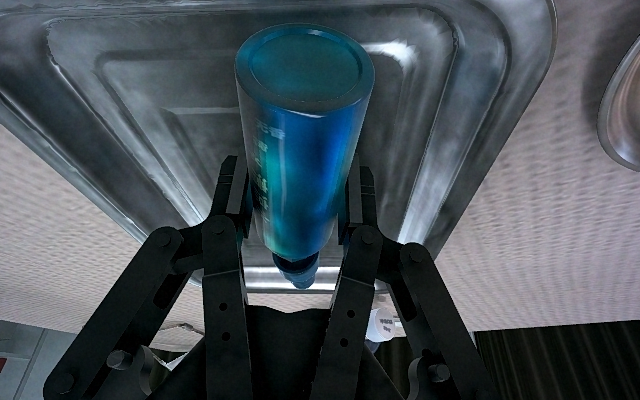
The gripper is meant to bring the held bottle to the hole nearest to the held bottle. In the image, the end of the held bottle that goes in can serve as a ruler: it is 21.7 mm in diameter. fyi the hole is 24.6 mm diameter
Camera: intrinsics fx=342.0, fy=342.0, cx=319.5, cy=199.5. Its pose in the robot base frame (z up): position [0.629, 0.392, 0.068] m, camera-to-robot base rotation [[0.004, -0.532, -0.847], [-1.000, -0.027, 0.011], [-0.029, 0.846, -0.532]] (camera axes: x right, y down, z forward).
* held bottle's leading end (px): [293, 243]
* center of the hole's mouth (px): [295, 251]
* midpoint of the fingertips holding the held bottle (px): [298, 169]
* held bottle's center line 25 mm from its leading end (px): [294, 223]
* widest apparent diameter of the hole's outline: 41 px
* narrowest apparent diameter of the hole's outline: 37 px
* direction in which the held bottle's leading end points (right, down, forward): [-0.09, 0.52, 0.85]
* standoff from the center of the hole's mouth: 12 mm
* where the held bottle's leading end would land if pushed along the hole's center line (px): [295, 251]
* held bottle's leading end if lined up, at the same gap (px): [293, 243]
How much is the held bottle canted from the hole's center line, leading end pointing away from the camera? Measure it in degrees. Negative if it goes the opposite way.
3.1
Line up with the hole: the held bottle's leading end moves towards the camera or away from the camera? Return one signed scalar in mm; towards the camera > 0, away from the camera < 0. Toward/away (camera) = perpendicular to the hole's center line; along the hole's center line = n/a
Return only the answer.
0
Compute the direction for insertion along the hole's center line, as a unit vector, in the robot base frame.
[-1.00, -0.06, 0.00]
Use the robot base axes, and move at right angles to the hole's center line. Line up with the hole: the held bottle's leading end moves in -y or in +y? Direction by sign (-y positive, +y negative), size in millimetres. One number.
0
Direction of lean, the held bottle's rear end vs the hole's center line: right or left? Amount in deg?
8.1° right
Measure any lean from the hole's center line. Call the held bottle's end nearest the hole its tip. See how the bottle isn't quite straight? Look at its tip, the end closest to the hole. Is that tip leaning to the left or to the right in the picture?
Left
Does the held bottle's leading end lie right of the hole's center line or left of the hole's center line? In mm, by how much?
0 mm
